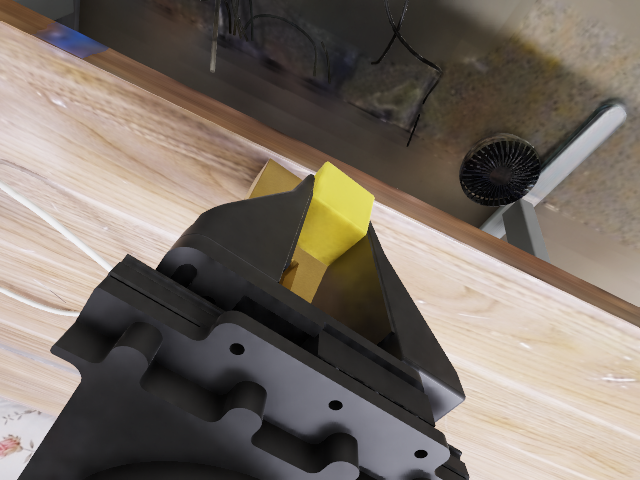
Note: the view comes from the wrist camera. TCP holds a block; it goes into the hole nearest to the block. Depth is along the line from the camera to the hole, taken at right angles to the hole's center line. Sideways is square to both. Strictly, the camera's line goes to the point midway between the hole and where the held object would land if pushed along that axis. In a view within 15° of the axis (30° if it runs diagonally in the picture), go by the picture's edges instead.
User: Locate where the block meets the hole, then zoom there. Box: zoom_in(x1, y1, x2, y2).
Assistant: zoom_in(210, 180, 400, 370)
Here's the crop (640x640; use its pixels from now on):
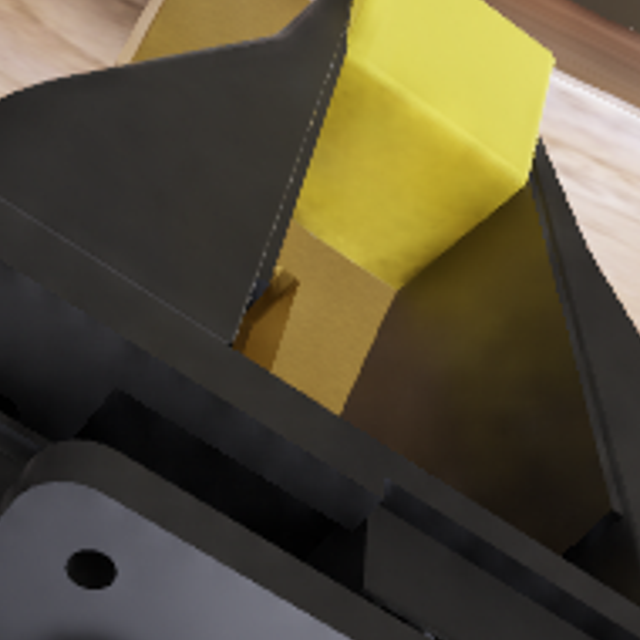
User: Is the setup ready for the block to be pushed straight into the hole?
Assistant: Not yet. Roll the block 3 deg counterclockwise, as seen from its tail end. Shift the block 6.6 mm to the far side. Then slide it straight in.
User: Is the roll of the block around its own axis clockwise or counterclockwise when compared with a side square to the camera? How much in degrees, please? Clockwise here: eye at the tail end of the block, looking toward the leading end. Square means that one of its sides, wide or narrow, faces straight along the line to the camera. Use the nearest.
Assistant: Counterclockwise, 16 deg
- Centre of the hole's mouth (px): [204, 299]
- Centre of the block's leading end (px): [339, 173]
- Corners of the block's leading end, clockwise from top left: [285, 58], [437, 167], [397, 296], [225, 180]
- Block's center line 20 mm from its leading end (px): [438, 74]
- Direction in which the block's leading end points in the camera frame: [-0.56, 0.53, 0.64]
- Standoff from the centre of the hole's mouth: 40.4 mm
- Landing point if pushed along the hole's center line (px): [182, 327]
